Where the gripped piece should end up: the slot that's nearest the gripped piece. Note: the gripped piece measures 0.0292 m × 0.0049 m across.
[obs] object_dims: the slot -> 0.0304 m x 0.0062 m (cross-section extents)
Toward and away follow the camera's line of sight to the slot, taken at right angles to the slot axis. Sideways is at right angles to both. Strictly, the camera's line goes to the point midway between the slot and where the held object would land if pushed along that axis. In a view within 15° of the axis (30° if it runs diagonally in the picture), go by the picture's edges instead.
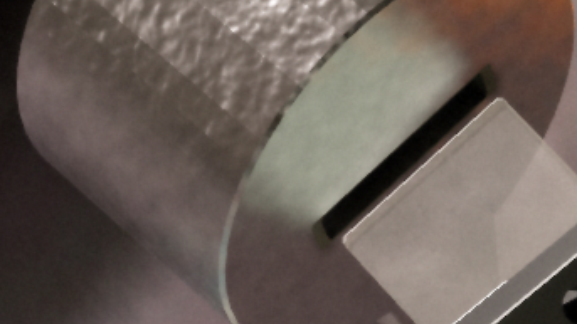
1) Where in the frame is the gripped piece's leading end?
(422, 171)

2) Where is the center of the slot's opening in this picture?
(405, 156)

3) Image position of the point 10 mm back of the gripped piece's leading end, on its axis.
(470, 222)

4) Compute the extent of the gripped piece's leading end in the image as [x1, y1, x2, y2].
[339, 94, 505, 247]

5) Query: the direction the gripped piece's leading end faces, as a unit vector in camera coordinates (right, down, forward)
[-0.65, -0.70, 0.31]

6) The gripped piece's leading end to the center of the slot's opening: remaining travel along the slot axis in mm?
3.7 mm

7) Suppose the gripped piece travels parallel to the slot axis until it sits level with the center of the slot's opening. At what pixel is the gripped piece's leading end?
(404, 156)

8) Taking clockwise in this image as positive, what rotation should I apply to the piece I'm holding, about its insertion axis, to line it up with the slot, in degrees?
+10.1°

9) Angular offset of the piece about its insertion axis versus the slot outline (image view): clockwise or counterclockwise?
counterclockwise

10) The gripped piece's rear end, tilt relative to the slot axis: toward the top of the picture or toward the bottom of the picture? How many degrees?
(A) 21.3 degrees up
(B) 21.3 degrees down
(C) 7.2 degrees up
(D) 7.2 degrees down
D

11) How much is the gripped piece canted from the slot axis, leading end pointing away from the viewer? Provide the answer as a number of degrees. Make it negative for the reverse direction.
-9.6

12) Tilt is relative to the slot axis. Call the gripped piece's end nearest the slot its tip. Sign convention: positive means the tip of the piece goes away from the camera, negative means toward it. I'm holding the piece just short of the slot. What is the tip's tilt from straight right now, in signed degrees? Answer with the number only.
-9.6
